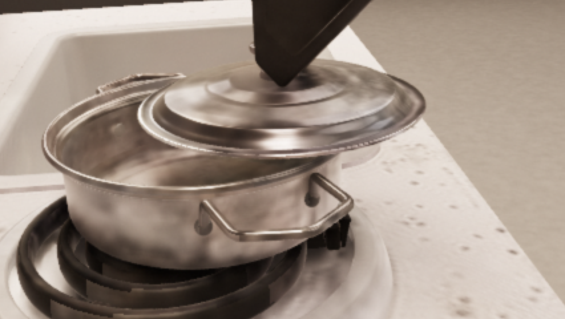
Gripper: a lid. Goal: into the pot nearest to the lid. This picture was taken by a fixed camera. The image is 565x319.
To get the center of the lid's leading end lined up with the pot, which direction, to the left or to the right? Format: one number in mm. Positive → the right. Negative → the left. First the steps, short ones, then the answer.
Leading end at (280, 104), pot at (200, 120)
Gap along the axis ≈ 3.2 mm
Pushed straight in, it lands at (280, 114)
Its miss has a component of 80.5 px to the right
Scale that way ≈ 3.11 px/mm
Offset = 80.5 / 3.11 = 25.9 mm
=> -25.9
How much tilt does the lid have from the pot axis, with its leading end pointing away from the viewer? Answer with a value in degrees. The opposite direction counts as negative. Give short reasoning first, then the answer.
Leading end at (280, 104)
10 mm back along its center line: (279, 75)
If it were straight, that would be at (279, 75)
The difference has a component of 0.2 px away from the viewer
At about 0.98 px/mm, that's 0.2 / 0.98 = 0.2 mm
Its upper end leans asin(0.2 / 10) = 1° that way, so its leading end points toward the viewer
=> -1
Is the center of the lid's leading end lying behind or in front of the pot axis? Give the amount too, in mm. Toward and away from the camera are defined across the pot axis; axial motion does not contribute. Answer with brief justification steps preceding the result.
Leading end at (280, 104), pot at (200, 120)
Gap along the axis ≈ 3.2 mm
Pushed straight in, it lands at (280, 114)
Its miss has a component of 1.8 px away from the viewer
Scale that way ≈ 1.11 px/mm
Offset = 1.8 / 1.11 = 1.6 mm
=> 1.6 mm behind
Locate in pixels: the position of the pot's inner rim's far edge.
(203, 74)
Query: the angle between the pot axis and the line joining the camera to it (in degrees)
69
